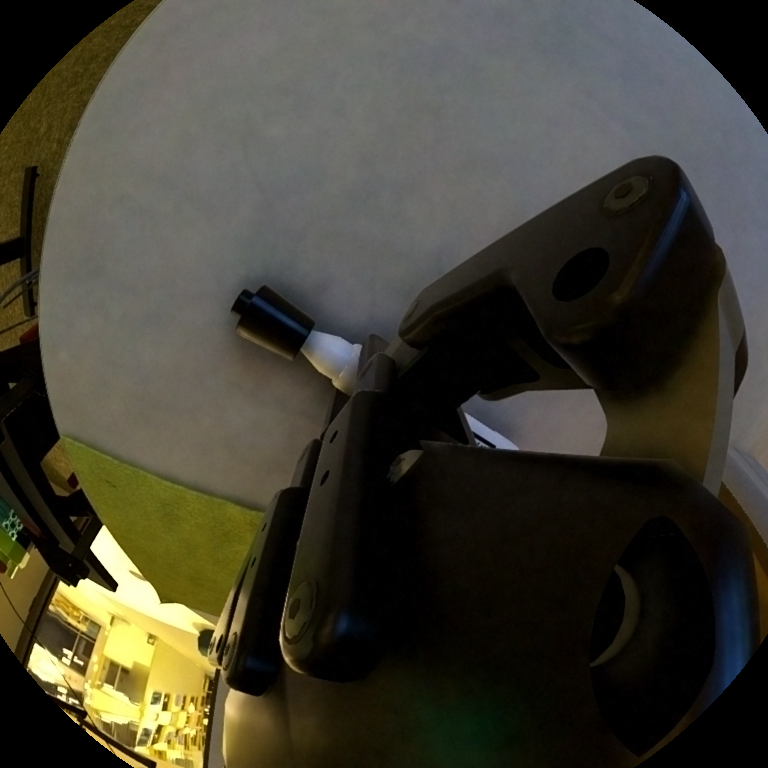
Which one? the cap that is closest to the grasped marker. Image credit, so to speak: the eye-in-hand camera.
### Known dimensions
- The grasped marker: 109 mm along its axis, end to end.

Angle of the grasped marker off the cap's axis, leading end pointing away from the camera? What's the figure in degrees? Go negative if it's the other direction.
0
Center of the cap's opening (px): (303, 341)
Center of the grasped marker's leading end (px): (305, 339)
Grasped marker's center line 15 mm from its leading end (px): (340, 361)
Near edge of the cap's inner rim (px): (304, 341)
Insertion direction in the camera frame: [-0.80, -0.49, -0.33]
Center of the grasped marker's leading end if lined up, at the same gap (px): (304, 341)
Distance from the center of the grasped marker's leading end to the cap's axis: 0.7 mm
